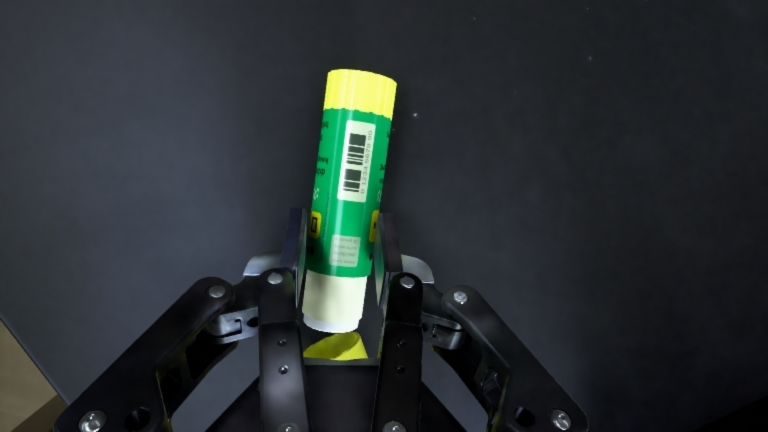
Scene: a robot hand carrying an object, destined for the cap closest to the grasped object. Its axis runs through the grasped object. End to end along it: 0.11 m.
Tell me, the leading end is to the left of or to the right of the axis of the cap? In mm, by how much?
Right, 4.6 mm
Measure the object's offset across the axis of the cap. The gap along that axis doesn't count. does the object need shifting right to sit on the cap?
no
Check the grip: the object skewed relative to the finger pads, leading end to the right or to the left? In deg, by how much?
Left, 4°
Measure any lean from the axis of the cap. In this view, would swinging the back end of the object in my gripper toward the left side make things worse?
No
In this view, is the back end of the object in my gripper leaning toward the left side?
No
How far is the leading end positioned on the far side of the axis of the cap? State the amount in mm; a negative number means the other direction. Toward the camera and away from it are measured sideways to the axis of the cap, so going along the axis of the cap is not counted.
-5.1
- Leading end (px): (330, 323)
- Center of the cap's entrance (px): (328, 347)
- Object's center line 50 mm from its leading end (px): (344, 214)
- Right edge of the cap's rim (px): (356, 335)
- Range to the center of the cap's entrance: 21.8 cm
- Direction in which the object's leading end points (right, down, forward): [-0.14, 0.99, 0.07]
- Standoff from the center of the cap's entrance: 11.9 mm
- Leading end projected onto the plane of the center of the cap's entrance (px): (339, 347)
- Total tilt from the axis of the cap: 27°
